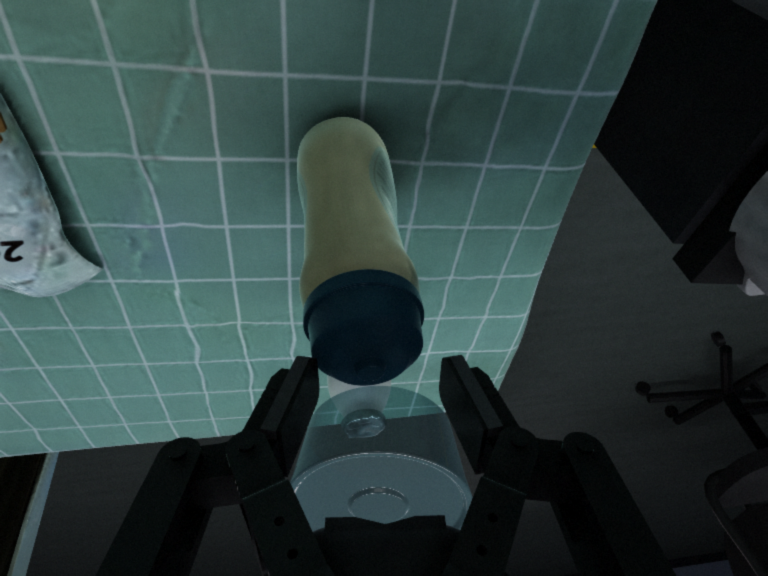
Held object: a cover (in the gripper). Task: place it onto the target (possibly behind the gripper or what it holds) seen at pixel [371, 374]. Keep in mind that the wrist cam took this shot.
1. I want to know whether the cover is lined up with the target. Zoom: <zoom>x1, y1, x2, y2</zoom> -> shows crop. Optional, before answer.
<zoom>300, 340, 530, 570</zoom>
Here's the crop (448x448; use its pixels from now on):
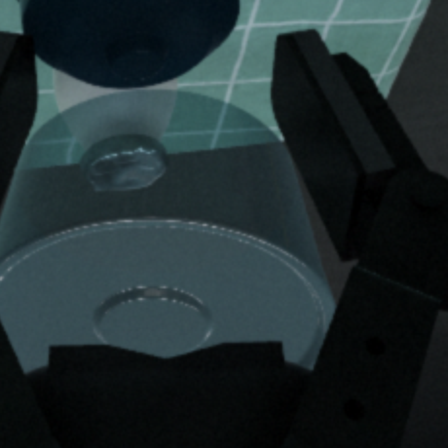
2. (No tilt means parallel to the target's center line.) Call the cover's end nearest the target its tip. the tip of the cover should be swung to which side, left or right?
left
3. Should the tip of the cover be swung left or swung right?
It should be swung left.
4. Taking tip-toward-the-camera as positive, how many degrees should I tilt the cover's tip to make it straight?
14 degrees
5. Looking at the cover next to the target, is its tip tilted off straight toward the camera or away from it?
Its tip is tilted off away from the camera.
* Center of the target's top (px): [138, 66]
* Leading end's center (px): [155, 188]
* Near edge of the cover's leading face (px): [146, 88]
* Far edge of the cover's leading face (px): [163, 273]
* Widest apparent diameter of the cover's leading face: 282 px
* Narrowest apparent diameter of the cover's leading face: 185 px
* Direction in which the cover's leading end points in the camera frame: [0.00, -0.56, 0.83]
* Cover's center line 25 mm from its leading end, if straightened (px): [175, 341]
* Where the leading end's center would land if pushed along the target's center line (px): [138, 65]
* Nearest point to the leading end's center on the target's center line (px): [155, 189]
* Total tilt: 15°
